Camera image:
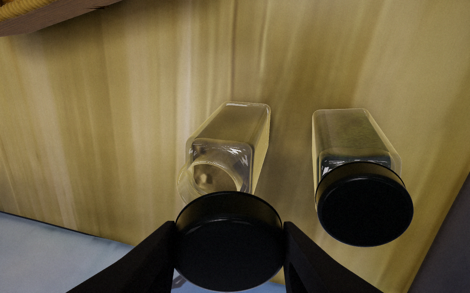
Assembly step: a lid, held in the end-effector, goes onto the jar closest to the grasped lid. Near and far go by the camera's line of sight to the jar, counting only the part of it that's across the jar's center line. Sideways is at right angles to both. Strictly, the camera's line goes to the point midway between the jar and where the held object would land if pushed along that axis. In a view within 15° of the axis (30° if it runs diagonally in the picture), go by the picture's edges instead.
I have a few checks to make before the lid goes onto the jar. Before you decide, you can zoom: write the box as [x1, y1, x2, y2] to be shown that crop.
[130, 23, 400, 293]
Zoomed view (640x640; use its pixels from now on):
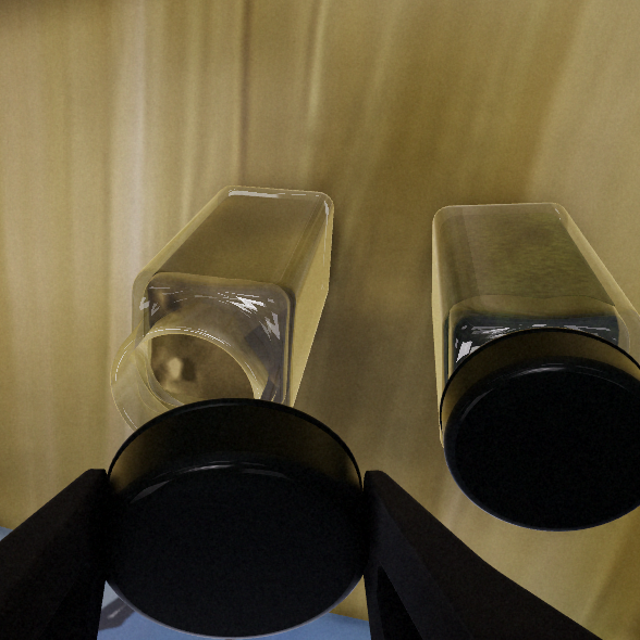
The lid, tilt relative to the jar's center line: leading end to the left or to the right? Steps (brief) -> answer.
Leading end at [234, 494]
10 mm back along its center line: [234, 543]
If it were straight, that would be at [218, 537]
The difference has a component of 16.8 px to the right
At about 6.35 px/mm, that's 16.8 / 6.35 = 2.6 mm
Its back end leans asin(2.6 / 10) = 15° that way, so its leading end points to the left
So: left
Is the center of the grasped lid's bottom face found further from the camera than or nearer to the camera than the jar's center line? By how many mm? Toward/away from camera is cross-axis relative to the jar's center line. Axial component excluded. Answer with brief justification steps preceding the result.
Leading end at [234, 494], jar at [185, 397]
Gap along the axis ≈ 34.1 mm
Pushed straight on, it lands at [273, 388]
Its miss has a component of 45.7 px nearer to the camera
Scale that way ≈ 3.66 px/mm
Offset = 45.7 / 3.66 = 12.5 mm
So: nearer, 12.5 mm
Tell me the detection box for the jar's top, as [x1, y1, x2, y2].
[108, 323, 267, 464]
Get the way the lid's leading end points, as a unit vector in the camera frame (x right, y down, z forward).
[-0.02, -0.51, 0.86]
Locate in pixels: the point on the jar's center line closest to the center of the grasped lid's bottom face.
[126, 500]
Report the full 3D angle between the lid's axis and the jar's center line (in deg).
15°
